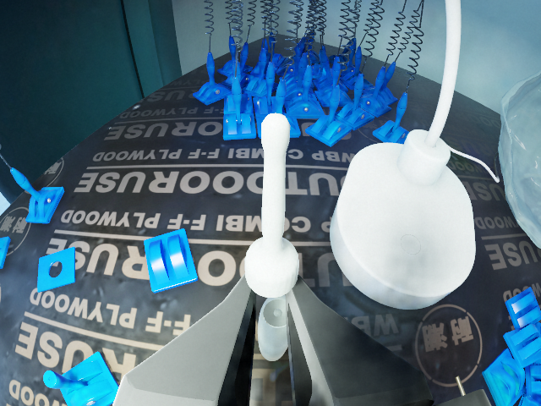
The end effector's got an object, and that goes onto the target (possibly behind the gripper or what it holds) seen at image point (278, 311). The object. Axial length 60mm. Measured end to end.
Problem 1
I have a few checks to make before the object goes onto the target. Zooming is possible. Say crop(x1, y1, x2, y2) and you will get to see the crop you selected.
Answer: crop(210, 210, 330, 330)
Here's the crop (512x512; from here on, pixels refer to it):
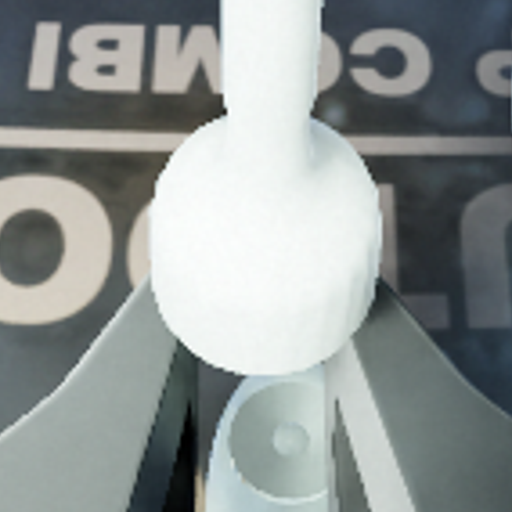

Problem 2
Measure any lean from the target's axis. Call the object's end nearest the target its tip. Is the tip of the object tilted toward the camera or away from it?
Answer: toward

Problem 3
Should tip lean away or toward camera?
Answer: away

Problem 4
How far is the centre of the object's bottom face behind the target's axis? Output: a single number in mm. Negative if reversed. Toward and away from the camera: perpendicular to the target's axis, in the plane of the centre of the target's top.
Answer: +3.0

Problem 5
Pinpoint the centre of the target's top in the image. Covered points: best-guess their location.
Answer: [292, 435]

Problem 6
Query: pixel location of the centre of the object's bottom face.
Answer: [264, 273]

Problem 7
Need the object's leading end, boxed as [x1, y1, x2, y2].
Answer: [151, 177, 376, 377]

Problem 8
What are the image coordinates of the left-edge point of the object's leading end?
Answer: [152, 260]

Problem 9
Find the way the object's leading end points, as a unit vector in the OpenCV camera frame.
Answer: [-0.01, 0.65, 0.76]

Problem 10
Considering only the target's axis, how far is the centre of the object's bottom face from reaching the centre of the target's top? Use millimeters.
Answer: 35.1 mm

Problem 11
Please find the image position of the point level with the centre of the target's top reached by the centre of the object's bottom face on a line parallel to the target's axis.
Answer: [254, 404]

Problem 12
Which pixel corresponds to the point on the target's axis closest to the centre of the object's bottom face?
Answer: [313, 313]

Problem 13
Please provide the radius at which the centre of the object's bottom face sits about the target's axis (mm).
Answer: 5.3 mm
